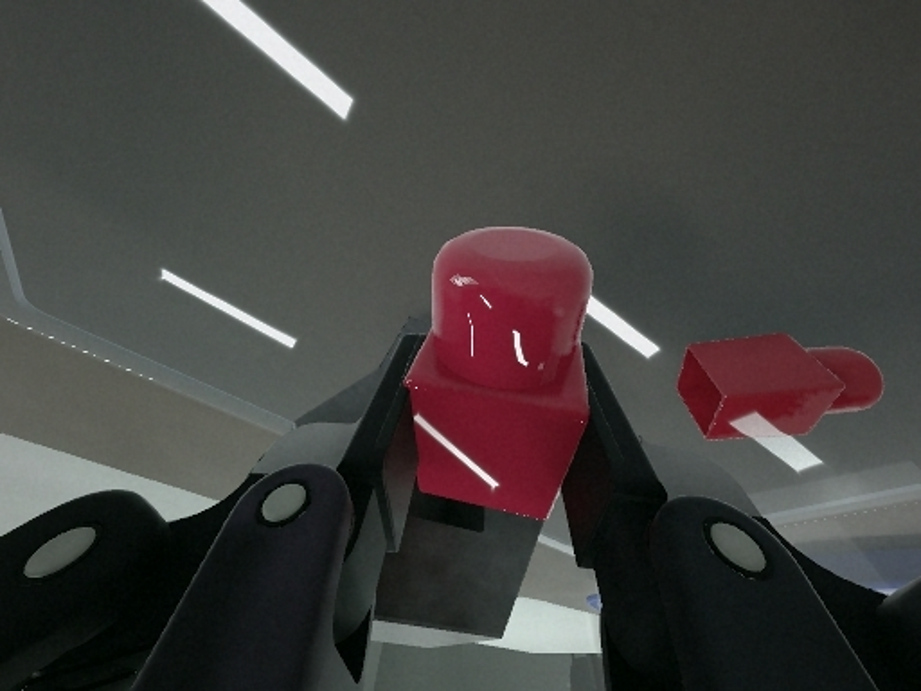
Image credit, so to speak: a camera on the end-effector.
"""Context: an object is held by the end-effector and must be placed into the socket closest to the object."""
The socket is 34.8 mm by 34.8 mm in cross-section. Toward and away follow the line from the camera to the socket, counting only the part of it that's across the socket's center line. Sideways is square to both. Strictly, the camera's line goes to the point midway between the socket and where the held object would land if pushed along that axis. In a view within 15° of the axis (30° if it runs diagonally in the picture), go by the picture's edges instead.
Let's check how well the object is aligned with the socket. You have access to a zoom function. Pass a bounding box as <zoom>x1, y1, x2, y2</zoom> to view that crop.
<zoom>310, 161, 840, 691</zoom>
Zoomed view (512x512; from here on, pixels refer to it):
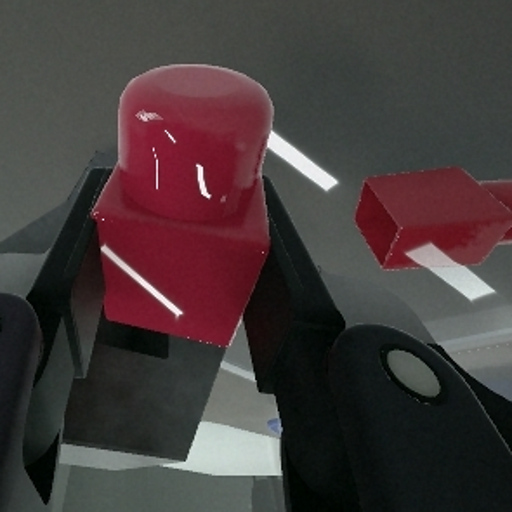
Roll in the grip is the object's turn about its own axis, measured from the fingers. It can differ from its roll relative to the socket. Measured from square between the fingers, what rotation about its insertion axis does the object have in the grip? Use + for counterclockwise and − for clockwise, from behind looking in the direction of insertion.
-8.2°
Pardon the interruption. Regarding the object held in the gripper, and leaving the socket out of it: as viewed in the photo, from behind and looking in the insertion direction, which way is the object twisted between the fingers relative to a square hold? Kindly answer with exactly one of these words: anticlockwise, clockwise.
clockwise
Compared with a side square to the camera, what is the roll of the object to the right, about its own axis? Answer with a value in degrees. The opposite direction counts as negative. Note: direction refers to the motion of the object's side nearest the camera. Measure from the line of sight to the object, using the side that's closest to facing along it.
-2.8
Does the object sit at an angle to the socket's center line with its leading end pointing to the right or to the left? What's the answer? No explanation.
Right
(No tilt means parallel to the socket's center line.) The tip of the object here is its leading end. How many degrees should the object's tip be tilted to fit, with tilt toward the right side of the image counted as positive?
-21.8°
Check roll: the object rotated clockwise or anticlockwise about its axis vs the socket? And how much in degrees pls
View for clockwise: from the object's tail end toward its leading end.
9.7 deg clockwise
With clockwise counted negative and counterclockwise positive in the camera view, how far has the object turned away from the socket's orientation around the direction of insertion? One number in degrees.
-9.7°
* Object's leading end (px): [174, 278]
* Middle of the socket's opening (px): [123, 291]
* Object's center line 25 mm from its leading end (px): [181, 216]
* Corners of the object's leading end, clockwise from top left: [134, 228], [230, 245], [231, 349], [104, 319]
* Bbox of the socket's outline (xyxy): [57, 233, 169, 360]
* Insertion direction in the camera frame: [-0.41, 0.66, 0.62]
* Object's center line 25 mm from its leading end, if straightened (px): [225, 229]
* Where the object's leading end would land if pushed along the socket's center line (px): [142, 308]
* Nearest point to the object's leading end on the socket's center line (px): [151, 258]
